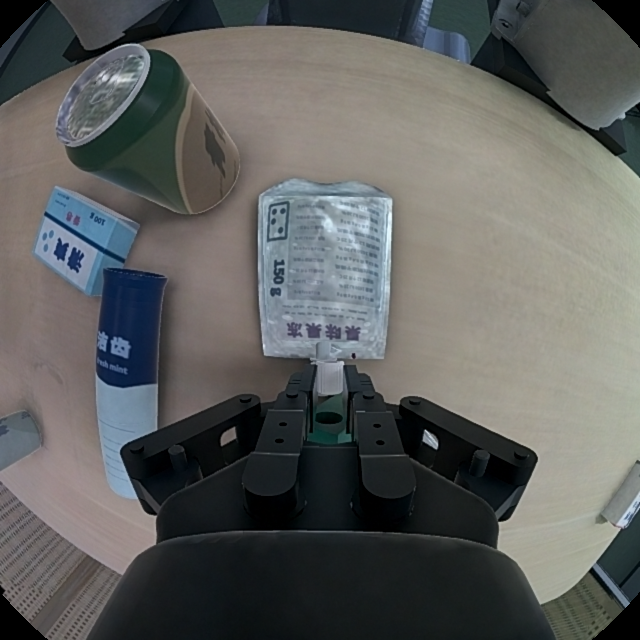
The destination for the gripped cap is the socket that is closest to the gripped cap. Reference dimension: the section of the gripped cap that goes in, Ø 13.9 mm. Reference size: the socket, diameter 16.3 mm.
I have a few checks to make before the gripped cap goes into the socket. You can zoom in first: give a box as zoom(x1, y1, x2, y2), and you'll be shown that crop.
zoom(280, 330, 390, 440)
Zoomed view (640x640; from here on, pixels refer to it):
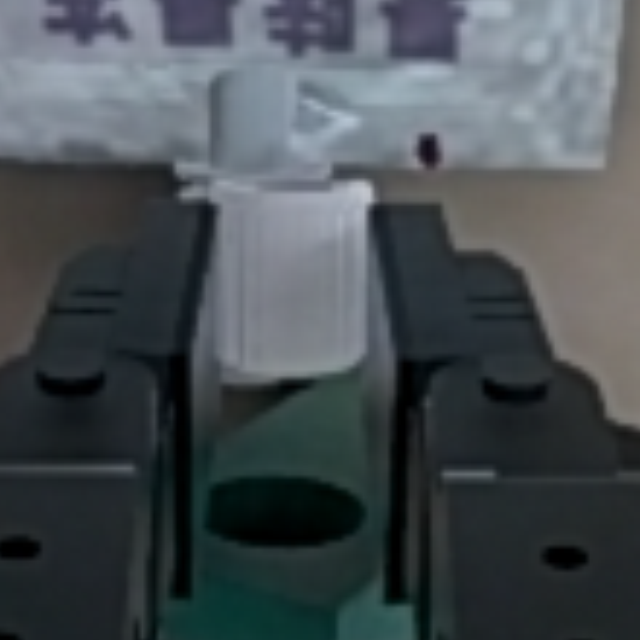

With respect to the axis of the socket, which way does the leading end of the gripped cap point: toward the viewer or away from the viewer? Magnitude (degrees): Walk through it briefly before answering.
If it were straight, the gripped cap would be seen about 69° from end-on
It's seen about 79° from end-on
Its rear end leans 79 - 69 = 10° away from the viewer, so its leading end points toward the viewer
So: toward, 10°
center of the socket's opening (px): (279, 510)
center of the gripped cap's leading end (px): (289, 365)
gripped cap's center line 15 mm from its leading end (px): (291, 206)
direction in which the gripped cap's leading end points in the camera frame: [-0.01, 1.00, -0.06]
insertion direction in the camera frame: [-0.03, 0.99, 0.11]
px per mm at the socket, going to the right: 10.7
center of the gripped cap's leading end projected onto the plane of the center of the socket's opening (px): (283, 494)
